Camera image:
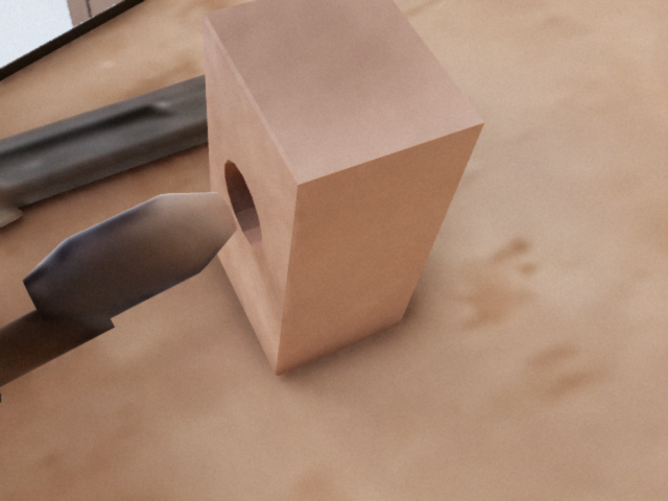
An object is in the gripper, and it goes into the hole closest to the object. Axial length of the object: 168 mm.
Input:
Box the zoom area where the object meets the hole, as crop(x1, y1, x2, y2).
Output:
crop(0, 70, 350, 420)
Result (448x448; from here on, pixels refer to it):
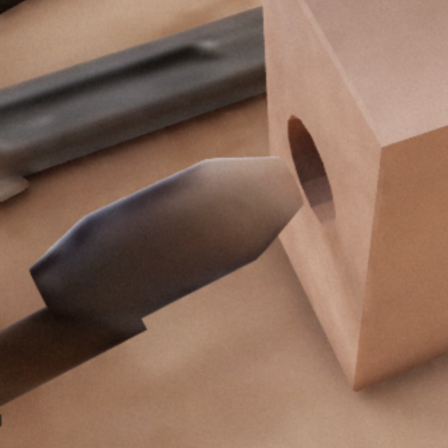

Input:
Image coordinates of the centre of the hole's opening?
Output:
[310, 173]

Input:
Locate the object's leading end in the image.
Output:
[290, 181]

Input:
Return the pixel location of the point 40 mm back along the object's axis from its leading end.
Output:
[55, 299]

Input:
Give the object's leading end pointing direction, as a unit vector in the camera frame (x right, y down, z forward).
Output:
[0.83, -0.46, 0.31]

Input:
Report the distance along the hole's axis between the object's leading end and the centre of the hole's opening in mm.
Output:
3.3 mm

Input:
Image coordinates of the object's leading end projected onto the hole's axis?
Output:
[291, 179]

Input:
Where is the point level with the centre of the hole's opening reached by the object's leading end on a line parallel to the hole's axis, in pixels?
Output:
[309, 175]

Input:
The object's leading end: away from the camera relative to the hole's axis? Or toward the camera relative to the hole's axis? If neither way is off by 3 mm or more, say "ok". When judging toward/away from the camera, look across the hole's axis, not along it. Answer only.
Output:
ok

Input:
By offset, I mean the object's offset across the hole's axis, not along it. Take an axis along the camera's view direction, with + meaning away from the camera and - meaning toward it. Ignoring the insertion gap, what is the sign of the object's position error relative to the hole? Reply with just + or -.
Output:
+

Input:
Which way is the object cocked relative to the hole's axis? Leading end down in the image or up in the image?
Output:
up

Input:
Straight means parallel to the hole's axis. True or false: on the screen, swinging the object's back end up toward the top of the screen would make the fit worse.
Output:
False

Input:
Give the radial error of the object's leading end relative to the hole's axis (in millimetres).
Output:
1.7 mm

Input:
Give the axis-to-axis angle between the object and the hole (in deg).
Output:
8°
